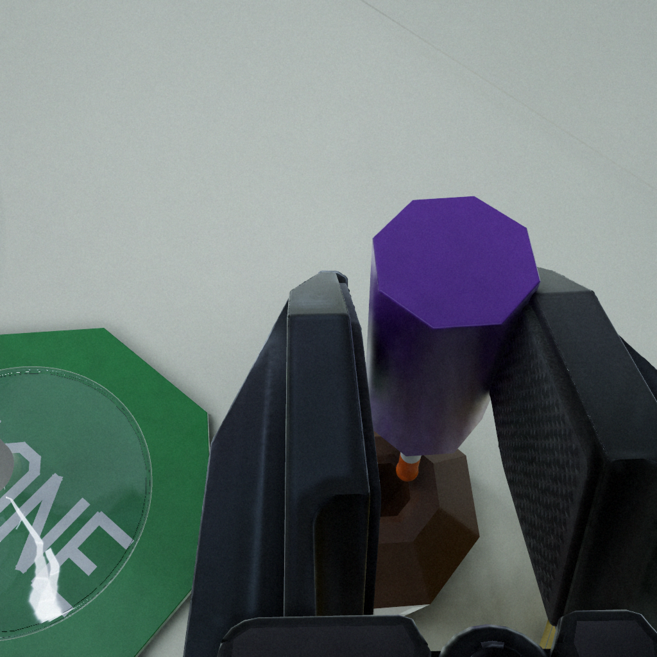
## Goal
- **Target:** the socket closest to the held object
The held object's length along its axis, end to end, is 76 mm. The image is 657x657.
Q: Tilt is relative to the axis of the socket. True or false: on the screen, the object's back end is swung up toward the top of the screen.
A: True
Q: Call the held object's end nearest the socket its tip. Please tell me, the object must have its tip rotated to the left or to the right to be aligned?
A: To the left.
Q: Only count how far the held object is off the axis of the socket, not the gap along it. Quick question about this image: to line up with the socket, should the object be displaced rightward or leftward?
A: It should be displaced leftward.
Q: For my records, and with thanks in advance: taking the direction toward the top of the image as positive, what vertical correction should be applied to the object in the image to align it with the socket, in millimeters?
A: -2.7 mm
